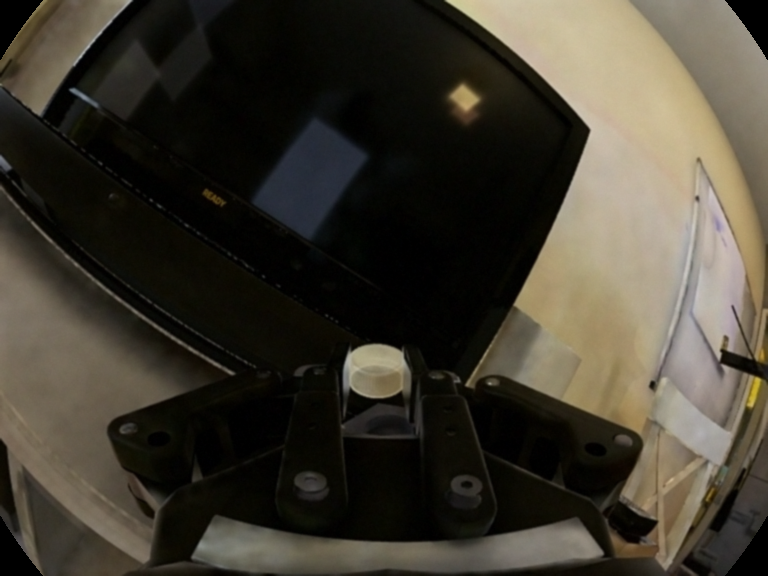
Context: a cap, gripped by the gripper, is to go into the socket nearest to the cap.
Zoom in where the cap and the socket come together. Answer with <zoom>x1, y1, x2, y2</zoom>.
<zoom>310, 310, 470, 470</zoom>
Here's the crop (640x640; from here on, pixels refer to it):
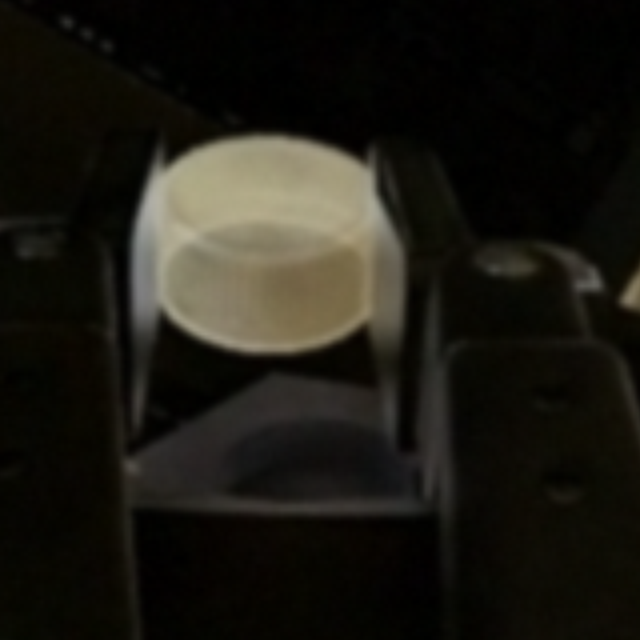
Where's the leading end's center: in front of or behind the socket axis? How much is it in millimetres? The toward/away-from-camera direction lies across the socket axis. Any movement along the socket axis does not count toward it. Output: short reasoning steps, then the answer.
Leading end at [267, 281], socket at [311, 487]
Gap along the axis ≈ 34.9 mm
Pushed straight in, it lands at [284, 485]
Its miss has a component of 4.1 px away from the viewer
Scale that way ≈ 5.15 px/mm
Offset = 4.1 / 5.15 = 0.8 mm
Answer: behind, 0.8 mm
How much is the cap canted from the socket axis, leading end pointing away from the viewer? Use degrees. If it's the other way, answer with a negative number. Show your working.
Leading end at [267, 281]
10 mm back along its center line: [269, 212]
If it were straight, that would be at [262, 211]
The difference has a component of 1.2 px toward the viewer
At about 4.66 px/mm, that's 1.2 / 4.66 = 0.3 mm
Its back end leans asin(0.3 / 10) = 2° that way, so its leading end points away from the viewer
Answer: 2
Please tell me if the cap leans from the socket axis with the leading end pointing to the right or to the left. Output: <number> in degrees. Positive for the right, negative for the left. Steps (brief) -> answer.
Leading end at [267, 281]
10 mm back along its center line: [269, 212]
If it were straight, that would be at [262, 211]
The difference has a component of 7.7 px to the right
At about 8.74 px/mm, that's 7.7 / 8.74 = 0.9 mm
Its back end leans asin(0.9 / 10) = 5° that way, so its leading end points to the left
Answer: -5
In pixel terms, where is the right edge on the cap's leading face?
[379, 280]
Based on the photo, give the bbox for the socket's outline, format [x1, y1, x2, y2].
[204, 417, 418, 565]
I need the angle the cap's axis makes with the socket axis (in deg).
5°
